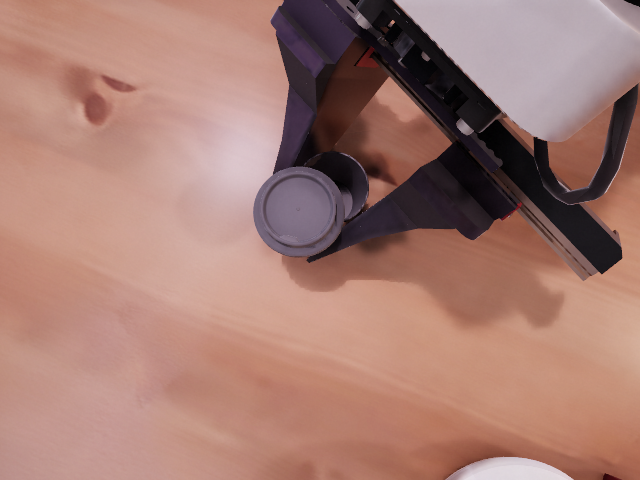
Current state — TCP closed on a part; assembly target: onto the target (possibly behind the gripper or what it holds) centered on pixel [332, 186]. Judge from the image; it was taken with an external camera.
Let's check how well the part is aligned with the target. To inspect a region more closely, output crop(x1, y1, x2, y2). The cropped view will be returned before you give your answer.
crop(190, 60, 460, 330)
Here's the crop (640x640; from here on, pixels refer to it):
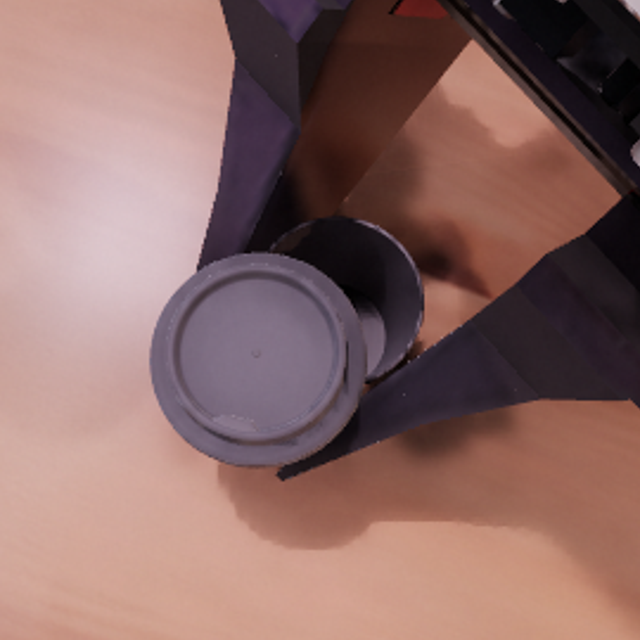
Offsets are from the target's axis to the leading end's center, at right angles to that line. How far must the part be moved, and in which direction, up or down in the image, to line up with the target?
11.8 mm up
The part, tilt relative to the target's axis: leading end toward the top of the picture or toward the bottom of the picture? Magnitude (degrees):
4° down
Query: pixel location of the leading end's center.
(258, 361)
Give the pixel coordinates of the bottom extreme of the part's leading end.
(258, 468)
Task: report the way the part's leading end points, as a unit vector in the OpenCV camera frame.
[0.02, 0.16, 0.99]
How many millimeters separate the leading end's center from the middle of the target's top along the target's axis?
Hard to tell when looking along the axis: probably 0 to 19 mm. A look from the side would help.
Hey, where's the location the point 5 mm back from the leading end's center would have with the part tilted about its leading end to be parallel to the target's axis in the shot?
(257, 356)
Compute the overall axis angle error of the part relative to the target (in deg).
4
